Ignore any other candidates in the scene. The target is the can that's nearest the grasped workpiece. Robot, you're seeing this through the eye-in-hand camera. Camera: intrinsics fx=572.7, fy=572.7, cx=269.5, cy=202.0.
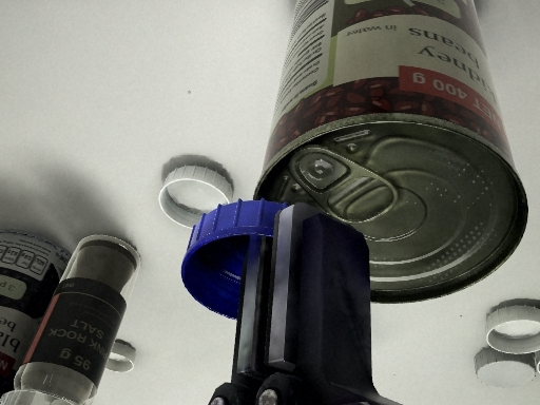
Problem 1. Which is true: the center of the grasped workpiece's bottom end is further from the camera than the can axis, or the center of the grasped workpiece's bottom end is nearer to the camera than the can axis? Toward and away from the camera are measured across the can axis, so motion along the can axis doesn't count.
nearer
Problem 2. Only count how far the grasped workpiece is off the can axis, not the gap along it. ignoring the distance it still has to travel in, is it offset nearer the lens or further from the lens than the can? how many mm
nearer the lens, 1.7 mm
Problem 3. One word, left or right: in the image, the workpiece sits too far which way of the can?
left
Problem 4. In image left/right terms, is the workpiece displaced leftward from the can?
Yes
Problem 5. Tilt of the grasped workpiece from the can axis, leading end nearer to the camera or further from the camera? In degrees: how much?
nearer, 0.9°
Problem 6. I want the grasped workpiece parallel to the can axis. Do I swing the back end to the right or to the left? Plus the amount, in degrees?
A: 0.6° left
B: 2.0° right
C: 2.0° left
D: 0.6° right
C
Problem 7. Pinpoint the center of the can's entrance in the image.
(383, 227)
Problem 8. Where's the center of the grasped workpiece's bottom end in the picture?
(262, 247)
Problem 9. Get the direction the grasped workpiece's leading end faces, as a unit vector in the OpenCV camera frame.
[0.09, -0.73, 0.68]
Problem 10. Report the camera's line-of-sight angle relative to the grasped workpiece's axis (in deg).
51.7°
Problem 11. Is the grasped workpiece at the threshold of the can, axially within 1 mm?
no
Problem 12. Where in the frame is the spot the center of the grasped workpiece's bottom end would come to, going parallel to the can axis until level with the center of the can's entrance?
(268, 213)
